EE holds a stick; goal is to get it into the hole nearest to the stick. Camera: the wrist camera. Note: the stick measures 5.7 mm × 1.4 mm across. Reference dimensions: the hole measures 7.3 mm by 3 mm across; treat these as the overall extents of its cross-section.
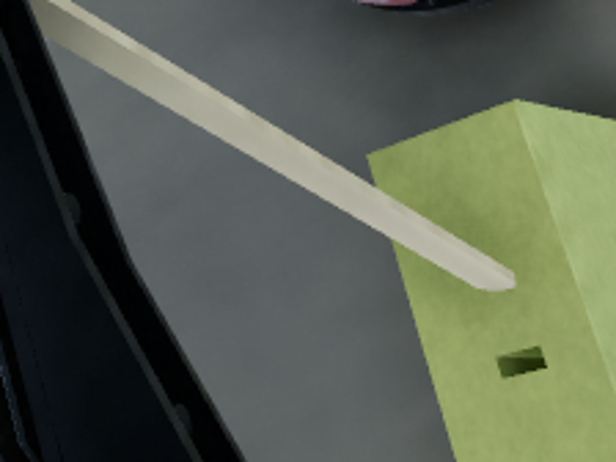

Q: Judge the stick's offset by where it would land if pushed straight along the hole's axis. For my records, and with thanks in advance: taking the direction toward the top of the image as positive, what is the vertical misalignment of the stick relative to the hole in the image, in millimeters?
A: +10.1 mm
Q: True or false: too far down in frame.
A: False
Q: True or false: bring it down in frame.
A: True
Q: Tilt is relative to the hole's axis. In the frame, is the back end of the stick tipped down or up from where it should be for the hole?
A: up
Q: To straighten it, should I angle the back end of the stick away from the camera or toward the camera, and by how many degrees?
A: Away from the camera, 5 degrees
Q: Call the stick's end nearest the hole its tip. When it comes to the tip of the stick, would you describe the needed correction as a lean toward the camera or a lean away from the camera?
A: Toward
